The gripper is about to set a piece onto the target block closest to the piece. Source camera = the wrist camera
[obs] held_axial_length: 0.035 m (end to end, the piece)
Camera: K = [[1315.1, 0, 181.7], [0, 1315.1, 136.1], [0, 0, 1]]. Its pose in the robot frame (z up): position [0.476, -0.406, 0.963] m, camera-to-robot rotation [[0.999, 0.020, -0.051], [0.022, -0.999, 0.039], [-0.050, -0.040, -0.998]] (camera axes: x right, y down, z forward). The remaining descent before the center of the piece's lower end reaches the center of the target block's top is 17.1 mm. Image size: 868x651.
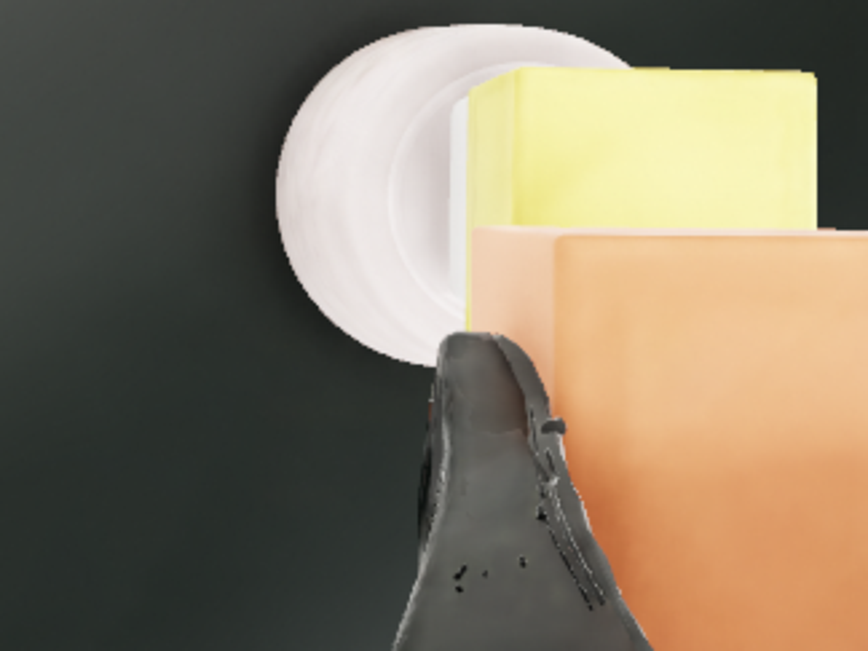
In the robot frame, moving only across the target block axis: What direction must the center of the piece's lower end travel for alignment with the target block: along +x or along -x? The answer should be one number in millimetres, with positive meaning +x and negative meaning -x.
7.4

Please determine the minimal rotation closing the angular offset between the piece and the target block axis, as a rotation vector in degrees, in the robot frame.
[1, -1, 0]

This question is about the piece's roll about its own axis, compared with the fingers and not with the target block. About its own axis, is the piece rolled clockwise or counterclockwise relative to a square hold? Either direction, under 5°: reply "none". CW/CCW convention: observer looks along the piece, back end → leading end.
none

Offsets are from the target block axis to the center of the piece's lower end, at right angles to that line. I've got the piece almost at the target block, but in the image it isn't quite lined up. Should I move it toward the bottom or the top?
top

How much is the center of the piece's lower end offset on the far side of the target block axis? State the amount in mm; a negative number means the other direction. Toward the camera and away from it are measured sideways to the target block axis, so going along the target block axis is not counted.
-2.7

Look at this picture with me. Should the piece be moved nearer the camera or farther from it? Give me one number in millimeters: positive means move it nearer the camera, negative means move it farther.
-2.7 mm

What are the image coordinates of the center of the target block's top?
[665, 218]

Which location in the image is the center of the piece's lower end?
[642, 400]

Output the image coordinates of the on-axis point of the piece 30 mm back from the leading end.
[761, 457]

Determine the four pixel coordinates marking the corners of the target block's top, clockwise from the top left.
[513, 64], [821, 69], [820, 376], [509, 367]

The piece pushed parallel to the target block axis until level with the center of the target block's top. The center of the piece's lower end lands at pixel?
[597, 376]
